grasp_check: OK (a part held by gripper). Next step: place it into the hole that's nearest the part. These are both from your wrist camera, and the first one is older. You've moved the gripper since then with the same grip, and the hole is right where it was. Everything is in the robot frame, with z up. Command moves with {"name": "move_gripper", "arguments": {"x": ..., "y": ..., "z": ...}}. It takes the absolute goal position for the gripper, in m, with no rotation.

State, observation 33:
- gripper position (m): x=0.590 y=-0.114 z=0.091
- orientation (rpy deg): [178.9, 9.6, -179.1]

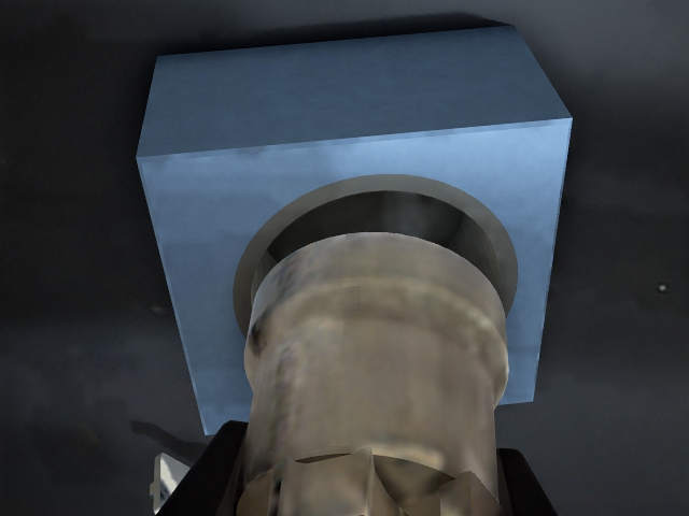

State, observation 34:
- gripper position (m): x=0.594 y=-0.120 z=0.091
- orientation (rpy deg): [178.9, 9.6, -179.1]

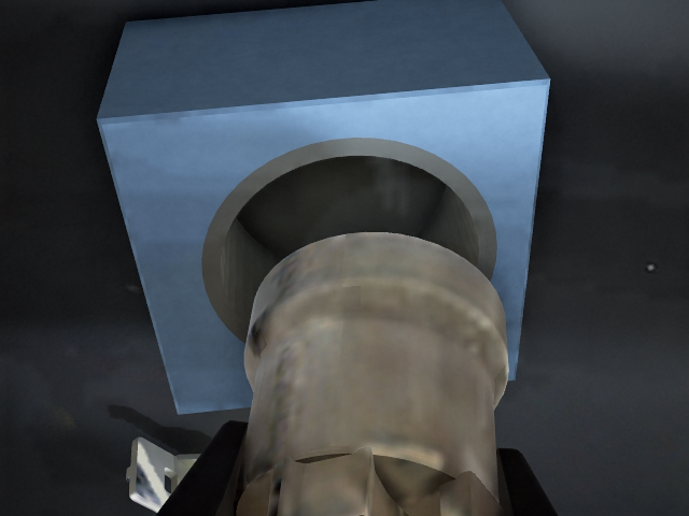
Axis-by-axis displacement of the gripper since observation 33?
x=0.004 y=-0.006 z=0.000
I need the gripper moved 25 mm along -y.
{"name": "move_gripper", "arguments": {"x": 0.594, "y": -0.145, "z": 0.091}}
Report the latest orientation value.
[178.9, 9.6, -179.1]
